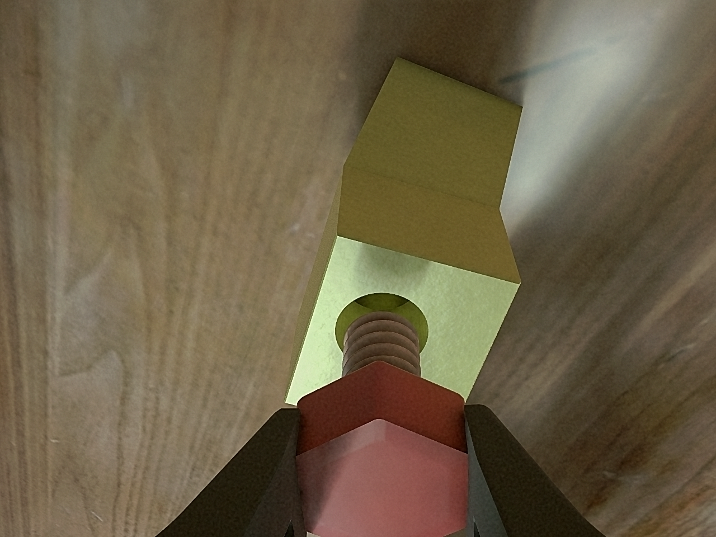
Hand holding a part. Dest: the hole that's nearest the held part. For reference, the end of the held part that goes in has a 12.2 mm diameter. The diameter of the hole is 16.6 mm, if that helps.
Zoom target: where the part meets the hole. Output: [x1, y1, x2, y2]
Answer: [180, 170, 540, 530]
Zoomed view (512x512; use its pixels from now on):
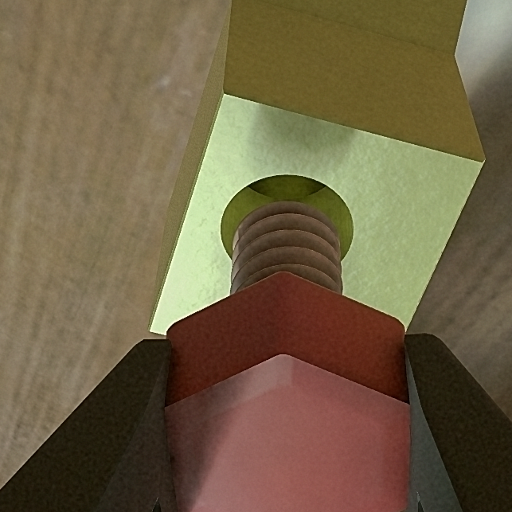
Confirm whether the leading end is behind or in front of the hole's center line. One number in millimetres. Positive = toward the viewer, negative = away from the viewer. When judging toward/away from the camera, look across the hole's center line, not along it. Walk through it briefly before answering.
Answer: Leading end at (286, 240), hole at (286, 231)
Gap along the axis ≈ 9.8 mm
Pushed straight in, it lands at (286, 193)
Its miss has a component of 37.4 px toward the viewer
Scale that way ≈ 6.75 px/mm
Offset = 37.4 / 6.75 = 5.5 mm
So: 5.5
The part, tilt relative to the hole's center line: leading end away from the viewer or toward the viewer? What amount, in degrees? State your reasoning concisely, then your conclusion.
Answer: If it were straight, the part would be seen about 35° from end-on
It's seen about 36° from end-on
Its tail end leans 36 - 35 = 1° away from the viewer, so its leading end points toward the viewer
So: toward, 1 deg
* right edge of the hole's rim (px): (353, 231)
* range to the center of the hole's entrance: 14.0 cm
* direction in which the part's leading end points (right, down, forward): [0.02, -0.52, 0.85]
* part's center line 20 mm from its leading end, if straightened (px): (286, 356)
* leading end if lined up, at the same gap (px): (287, 278)
